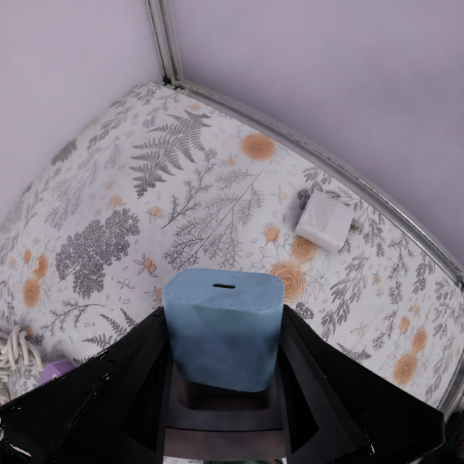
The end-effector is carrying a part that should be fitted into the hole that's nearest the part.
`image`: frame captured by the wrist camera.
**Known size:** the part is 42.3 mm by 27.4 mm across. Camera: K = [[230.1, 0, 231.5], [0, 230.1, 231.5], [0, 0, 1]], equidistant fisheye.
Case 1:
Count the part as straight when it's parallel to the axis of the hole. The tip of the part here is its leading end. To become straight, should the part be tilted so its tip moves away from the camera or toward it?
It should be tilted so its tip moves toward the camera.
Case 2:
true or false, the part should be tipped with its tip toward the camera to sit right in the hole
true
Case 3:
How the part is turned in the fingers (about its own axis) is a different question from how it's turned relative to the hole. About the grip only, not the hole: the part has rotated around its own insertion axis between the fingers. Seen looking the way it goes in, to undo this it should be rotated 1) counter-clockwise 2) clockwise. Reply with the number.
1
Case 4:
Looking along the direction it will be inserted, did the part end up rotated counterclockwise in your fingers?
No
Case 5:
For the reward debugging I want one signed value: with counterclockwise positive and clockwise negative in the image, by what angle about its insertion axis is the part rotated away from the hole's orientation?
-13°
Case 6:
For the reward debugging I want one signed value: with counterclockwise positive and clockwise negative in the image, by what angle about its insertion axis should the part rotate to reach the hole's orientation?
13°
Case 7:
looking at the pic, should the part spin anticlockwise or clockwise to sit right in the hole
anticlockwise
